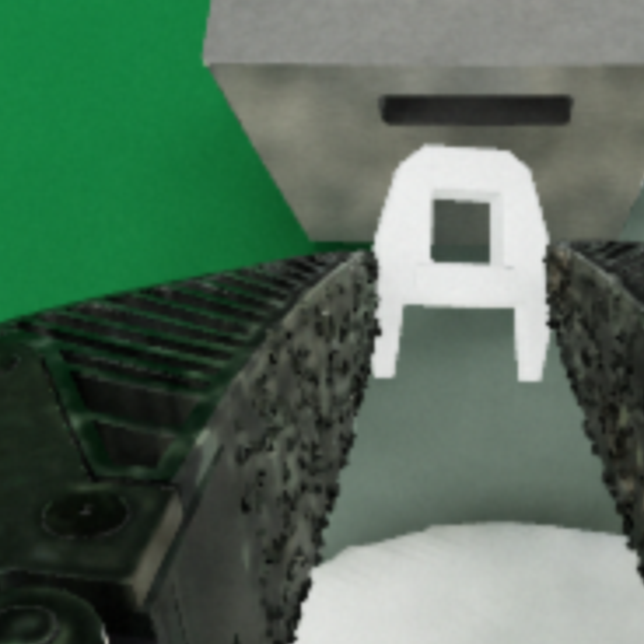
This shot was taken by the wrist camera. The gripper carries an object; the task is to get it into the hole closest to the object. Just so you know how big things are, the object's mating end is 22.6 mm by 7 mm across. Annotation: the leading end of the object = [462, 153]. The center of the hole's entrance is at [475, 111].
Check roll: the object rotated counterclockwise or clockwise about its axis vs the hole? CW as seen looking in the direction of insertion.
clockwise
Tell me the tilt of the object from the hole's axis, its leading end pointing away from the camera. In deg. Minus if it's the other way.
-7
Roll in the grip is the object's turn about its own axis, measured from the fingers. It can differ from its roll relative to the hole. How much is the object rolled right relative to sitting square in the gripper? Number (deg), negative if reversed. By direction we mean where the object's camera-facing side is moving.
14
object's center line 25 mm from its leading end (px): [460, 341]
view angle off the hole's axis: 66°
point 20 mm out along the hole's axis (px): [473, 258]
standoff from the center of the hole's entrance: 4 mm
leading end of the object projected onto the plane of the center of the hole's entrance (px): [463, 122]
